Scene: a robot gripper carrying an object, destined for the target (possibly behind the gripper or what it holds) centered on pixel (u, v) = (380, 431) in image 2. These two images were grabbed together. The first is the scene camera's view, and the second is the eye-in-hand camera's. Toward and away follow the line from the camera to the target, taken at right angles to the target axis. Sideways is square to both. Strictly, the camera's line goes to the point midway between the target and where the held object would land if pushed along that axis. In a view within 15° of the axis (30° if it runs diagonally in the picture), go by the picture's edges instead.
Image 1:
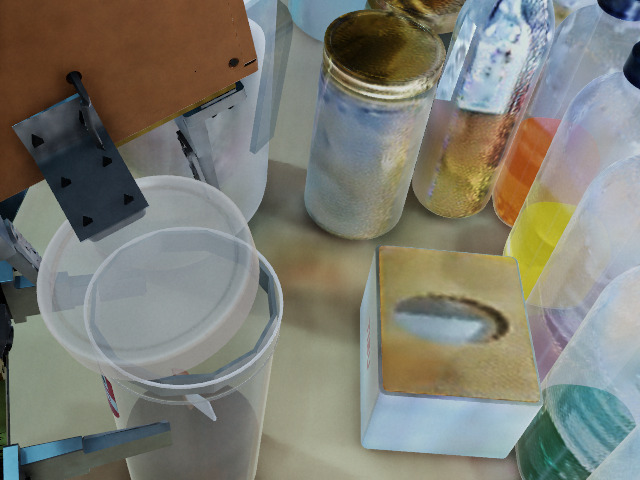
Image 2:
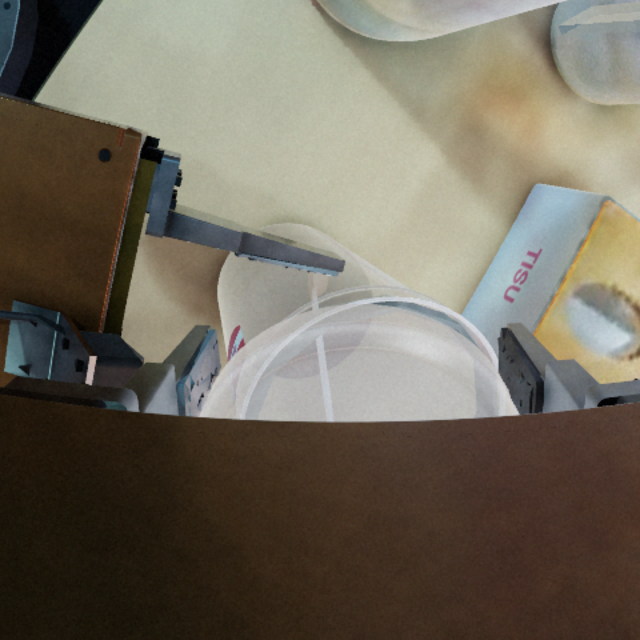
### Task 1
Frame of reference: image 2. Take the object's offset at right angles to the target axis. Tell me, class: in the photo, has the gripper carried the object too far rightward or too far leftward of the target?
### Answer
It has carried it too far leftward.
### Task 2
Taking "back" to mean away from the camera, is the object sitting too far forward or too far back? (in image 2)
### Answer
too far forward
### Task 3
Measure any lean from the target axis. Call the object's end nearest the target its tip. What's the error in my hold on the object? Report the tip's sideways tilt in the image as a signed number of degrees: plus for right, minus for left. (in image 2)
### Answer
13°
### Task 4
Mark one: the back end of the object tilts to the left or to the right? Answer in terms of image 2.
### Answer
left
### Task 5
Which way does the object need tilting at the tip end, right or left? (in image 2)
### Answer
Left
